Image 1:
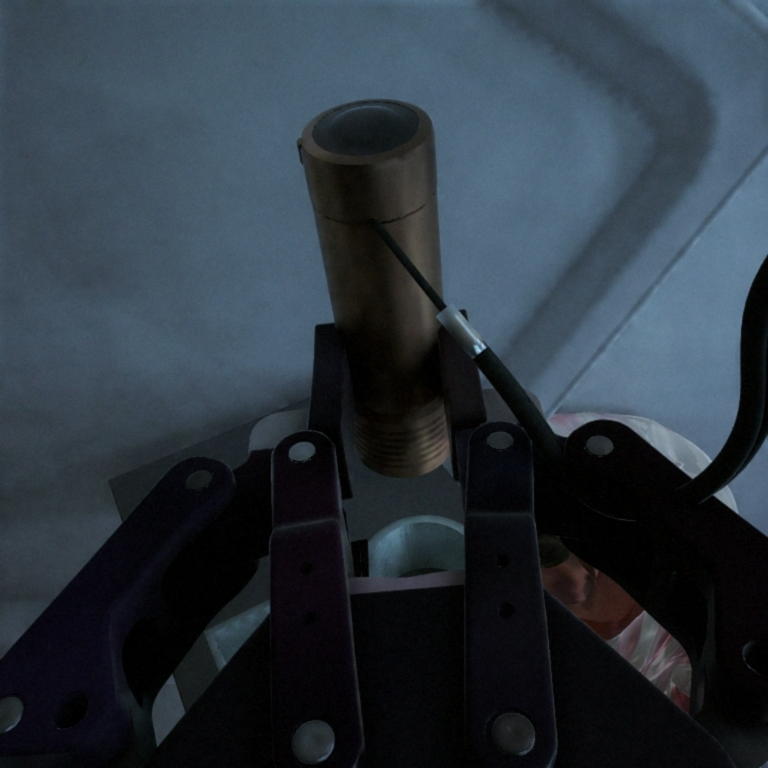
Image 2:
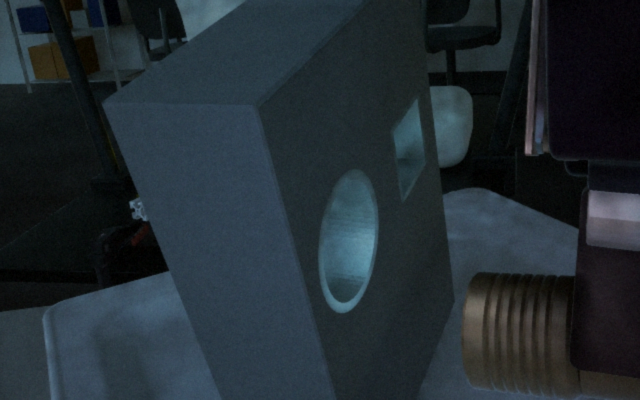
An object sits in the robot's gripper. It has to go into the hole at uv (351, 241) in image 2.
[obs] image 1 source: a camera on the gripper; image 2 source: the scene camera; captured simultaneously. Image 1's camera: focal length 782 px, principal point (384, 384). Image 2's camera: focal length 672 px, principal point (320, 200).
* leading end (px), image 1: (404, 438)
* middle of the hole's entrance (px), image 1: (423, 566)
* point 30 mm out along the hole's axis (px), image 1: (414, 496)
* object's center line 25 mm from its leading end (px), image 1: (396, 374)
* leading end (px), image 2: (476, 329)
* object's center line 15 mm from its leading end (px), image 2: (541, 334)
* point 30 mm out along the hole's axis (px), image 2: (467, 254)
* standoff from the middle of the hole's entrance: 32.5 mm
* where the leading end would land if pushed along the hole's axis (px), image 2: (352, 309)
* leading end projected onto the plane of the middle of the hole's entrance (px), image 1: (414, 515)
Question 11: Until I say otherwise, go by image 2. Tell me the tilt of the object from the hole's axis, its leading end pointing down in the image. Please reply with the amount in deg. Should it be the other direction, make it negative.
5
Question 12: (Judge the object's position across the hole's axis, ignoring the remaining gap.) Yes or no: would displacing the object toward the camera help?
Yes
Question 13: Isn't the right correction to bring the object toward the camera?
Yes
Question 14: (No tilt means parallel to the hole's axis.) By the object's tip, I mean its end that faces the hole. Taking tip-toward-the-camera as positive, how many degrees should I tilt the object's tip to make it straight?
2 degrees
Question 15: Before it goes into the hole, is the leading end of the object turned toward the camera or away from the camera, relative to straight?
away
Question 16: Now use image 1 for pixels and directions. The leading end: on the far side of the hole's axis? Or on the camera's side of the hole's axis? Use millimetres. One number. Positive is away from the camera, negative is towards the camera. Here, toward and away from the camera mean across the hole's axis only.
18.6
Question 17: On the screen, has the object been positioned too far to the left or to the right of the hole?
It has been positioned too far to the left.
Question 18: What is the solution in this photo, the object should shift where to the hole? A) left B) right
B
